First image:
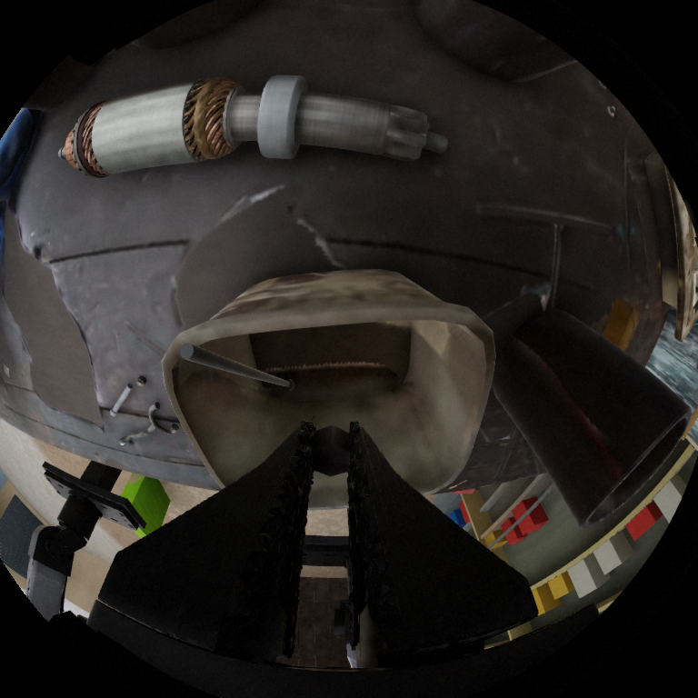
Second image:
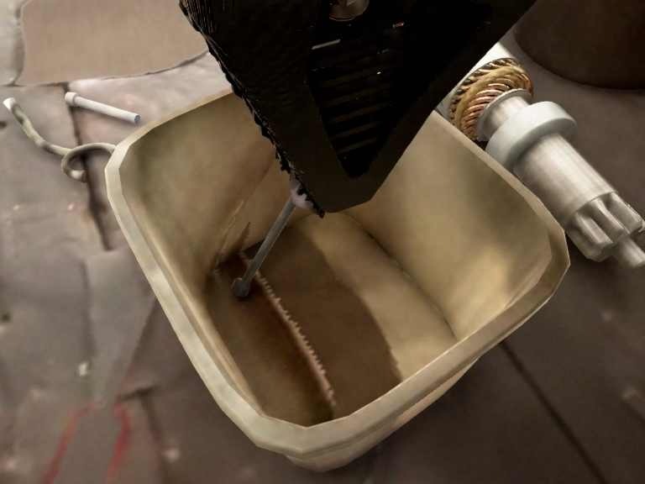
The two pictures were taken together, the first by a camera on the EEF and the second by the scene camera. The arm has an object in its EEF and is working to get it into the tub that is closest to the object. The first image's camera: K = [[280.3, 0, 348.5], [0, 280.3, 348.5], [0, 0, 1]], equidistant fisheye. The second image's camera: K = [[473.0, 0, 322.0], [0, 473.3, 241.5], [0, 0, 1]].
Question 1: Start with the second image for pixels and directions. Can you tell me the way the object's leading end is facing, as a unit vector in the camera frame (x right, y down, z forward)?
[0.04, 0.62, 0.78]
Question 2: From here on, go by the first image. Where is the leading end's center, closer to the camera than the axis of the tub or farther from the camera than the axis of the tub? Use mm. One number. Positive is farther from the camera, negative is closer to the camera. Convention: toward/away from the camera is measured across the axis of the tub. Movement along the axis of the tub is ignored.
-1
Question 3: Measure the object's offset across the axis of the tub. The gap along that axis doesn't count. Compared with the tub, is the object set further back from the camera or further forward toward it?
Further forward
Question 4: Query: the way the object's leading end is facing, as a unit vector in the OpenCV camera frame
[0.00, -0.46, 0.89]
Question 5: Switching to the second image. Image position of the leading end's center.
x=321, y=192
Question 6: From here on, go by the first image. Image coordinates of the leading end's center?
x=331, y=442
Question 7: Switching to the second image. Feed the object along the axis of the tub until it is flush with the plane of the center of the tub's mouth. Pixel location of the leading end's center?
x=321, y=193
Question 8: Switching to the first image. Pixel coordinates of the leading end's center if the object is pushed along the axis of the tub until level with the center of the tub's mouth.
x=331, y=441
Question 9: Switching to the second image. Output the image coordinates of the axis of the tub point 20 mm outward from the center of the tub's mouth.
x=316, y=146
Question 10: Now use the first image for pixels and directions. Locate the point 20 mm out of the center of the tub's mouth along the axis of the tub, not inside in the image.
x=335, y=487
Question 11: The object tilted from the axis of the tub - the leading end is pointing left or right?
Right
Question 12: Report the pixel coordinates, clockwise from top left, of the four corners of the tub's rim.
x=154, y=343, x=497, y=314, x=450, y=489, x=237, y=505
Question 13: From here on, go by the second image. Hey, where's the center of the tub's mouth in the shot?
x=319, y=197
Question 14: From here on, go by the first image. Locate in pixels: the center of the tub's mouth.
x=334, y=442
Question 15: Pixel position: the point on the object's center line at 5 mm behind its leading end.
x=331, y=452
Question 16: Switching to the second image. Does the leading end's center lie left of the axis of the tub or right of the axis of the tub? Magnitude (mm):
Right, 1 mm
